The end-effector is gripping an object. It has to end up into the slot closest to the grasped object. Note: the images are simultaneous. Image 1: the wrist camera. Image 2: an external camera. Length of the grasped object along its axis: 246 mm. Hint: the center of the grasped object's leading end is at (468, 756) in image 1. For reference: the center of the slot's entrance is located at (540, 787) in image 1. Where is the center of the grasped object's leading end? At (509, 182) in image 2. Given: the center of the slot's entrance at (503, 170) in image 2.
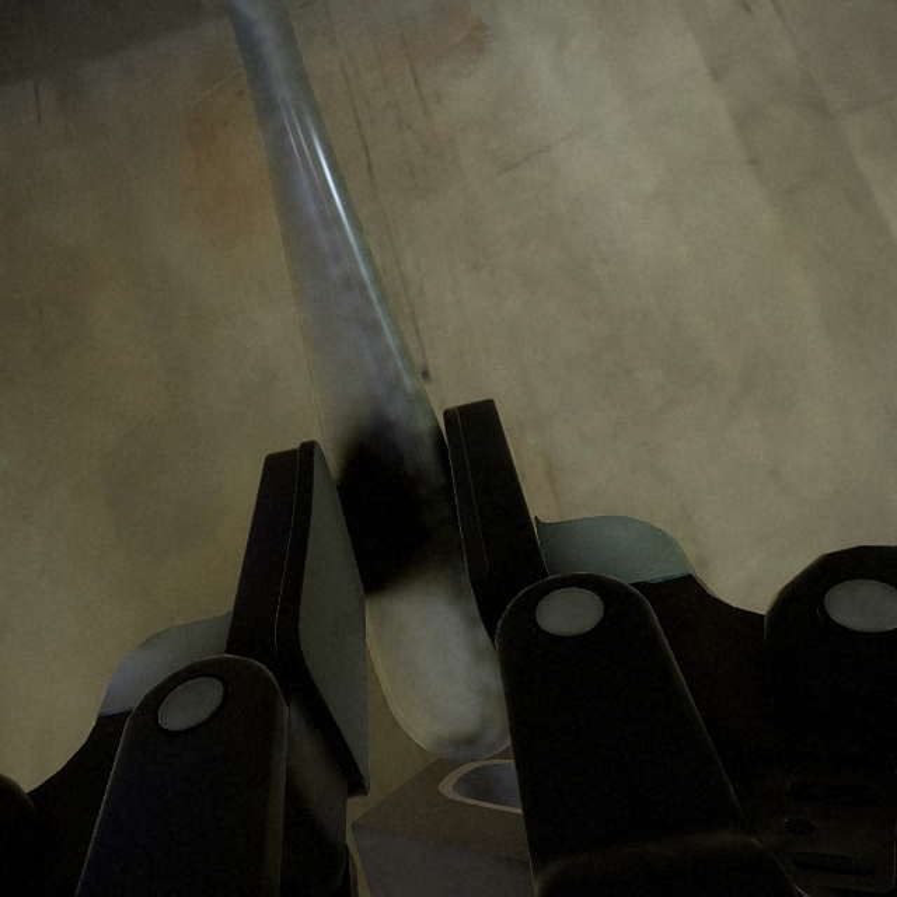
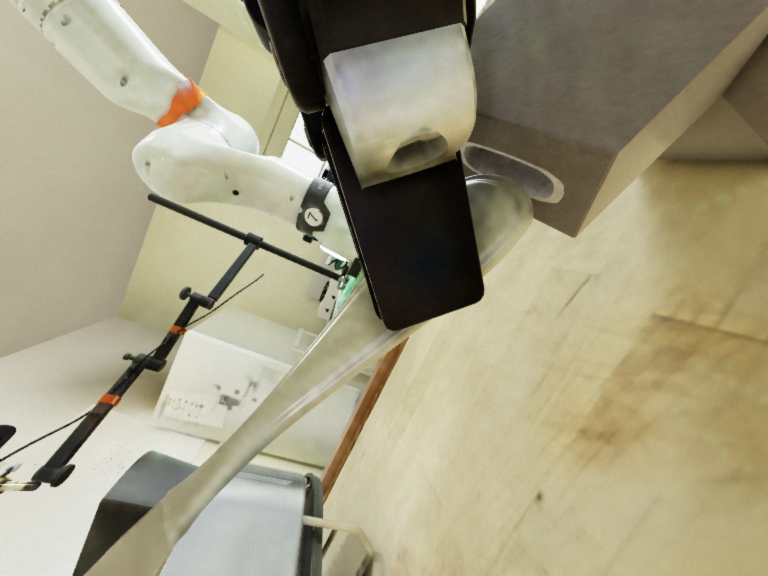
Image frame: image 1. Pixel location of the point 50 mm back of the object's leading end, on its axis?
(357, 374)

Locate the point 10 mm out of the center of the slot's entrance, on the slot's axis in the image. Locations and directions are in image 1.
(518, 711)

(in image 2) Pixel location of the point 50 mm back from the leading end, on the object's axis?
(362, 330)

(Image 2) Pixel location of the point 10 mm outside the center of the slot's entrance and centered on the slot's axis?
(477, 197)

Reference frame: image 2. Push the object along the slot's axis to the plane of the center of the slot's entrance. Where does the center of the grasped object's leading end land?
(526, 165)

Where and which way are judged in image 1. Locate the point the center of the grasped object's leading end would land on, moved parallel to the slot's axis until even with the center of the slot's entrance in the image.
(481, 800)

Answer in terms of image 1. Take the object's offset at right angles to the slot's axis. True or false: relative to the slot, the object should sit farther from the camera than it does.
False

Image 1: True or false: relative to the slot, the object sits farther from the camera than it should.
True

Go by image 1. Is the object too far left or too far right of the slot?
left

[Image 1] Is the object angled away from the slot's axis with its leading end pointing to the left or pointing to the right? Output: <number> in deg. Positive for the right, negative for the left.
0

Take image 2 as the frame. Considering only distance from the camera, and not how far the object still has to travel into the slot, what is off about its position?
It is too close to the camera
